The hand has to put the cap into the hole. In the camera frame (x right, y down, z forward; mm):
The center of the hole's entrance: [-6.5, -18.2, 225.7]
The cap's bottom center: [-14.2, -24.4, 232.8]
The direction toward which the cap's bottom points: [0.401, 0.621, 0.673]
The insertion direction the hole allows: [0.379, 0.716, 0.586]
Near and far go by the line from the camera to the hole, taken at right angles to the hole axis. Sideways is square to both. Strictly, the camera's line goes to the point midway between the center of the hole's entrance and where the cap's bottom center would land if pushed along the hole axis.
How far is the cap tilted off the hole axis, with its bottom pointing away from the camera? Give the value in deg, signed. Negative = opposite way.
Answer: 7

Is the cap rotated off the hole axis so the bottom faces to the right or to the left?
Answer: Right

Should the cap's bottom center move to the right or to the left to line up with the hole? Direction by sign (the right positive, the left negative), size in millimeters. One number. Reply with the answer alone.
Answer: 4.0

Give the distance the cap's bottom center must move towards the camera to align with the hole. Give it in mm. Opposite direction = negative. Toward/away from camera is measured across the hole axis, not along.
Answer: 11.1
